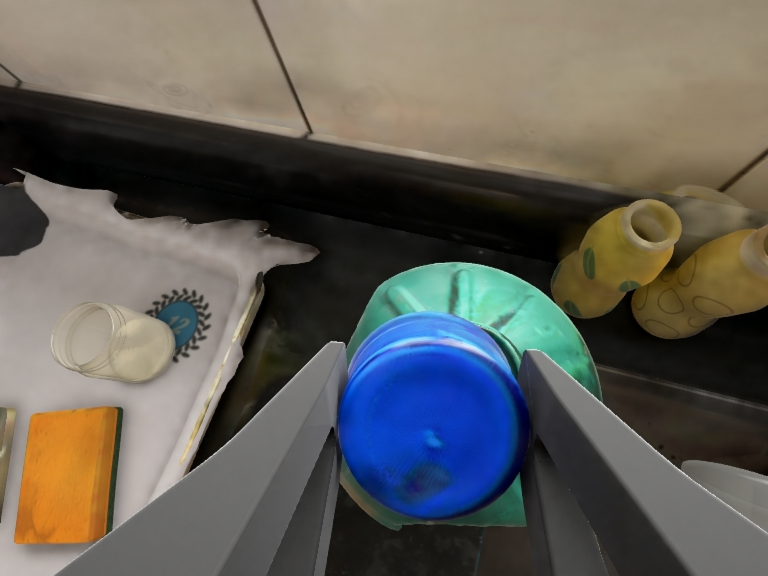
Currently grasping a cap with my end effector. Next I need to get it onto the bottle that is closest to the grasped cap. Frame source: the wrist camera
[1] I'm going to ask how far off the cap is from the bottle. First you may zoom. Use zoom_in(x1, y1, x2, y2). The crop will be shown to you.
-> zoom_in(250, 160, 610, 520)
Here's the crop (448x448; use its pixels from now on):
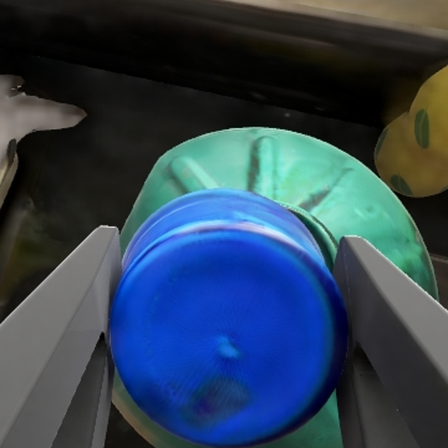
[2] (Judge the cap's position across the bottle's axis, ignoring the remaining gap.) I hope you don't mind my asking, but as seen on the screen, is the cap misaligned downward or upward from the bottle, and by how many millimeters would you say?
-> Downward, 3 mm
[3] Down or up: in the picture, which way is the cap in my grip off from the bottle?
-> down
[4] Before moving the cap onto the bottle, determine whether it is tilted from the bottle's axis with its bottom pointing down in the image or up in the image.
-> Up
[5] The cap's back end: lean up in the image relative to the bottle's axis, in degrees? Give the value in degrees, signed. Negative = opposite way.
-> -23
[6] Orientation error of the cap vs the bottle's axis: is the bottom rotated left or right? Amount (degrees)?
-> Left, 2°
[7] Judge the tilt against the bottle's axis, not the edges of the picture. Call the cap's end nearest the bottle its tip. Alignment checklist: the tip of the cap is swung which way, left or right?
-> left
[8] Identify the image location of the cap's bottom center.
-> (221, 288)
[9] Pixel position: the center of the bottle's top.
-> (269, 274)
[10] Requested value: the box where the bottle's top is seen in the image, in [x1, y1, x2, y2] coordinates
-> [196, 202, 344, 351]
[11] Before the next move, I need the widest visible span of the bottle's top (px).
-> 153 px
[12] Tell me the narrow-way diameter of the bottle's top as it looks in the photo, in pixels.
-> 144 px
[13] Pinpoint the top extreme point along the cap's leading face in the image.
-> (220, 187)
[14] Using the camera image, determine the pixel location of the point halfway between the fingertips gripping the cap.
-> (225, 260)
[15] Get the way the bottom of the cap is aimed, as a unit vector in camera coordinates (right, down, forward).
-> [0.06, -0.10, 0.99]
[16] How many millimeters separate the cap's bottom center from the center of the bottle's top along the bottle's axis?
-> Can't tell exactly from nearly end-on: about 7 to 18 mm. A look from the side would settle it.
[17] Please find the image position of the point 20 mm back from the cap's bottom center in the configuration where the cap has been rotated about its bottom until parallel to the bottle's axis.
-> (220, 279)
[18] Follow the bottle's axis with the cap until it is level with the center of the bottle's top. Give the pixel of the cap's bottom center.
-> (222, 291)
